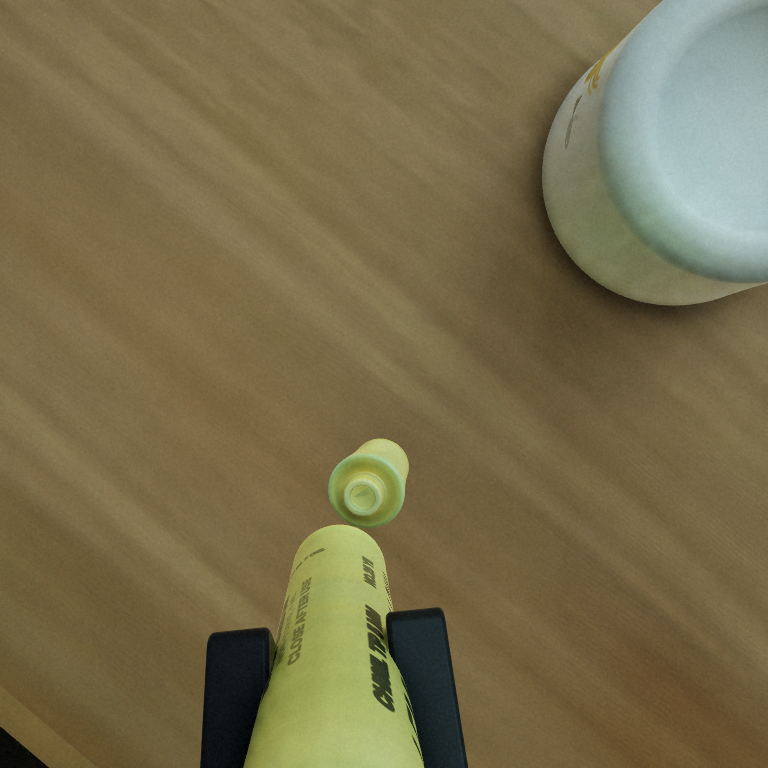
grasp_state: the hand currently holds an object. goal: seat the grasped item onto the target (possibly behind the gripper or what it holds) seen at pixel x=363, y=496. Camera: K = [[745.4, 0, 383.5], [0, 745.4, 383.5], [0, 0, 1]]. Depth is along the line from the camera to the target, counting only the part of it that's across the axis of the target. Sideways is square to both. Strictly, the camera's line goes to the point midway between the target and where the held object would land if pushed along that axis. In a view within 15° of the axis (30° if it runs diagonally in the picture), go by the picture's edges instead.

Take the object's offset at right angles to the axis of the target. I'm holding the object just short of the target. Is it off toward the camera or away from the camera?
It's off away from the camera.
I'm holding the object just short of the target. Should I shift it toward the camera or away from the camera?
I should shift it toward the camera.
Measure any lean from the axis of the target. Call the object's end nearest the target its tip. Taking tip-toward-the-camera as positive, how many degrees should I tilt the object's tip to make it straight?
13 degrees
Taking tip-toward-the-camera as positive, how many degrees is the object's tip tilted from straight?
-13 degrees
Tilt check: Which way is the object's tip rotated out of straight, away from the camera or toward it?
The tip is rotated 13° away from the camera.
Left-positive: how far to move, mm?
3.1 mm
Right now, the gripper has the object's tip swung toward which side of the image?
Left
